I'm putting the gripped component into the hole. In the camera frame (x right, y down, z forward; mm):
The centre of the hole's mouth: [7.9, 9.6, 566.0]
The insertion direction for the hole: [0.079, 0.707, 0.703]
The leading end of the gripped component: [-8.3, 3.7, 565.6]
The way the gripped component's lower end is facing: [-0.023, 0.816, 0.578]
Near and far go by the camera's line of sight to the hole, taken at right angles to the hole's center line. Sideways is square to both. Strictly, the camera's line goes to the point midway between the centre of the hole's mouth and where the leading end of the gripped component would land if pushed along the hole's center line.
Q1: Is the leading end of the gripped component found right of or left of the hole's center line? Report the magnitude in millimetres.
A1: left, 15.5 mm

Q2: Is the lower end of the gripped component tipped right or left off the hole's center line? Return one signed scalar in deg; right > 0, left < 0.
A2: -7

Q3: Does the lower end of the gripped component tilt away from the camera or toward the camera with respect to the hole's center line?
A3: toward

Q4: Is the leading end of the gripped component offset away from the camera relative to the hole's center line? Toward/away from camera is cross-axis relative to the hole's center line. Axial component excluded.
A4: yes
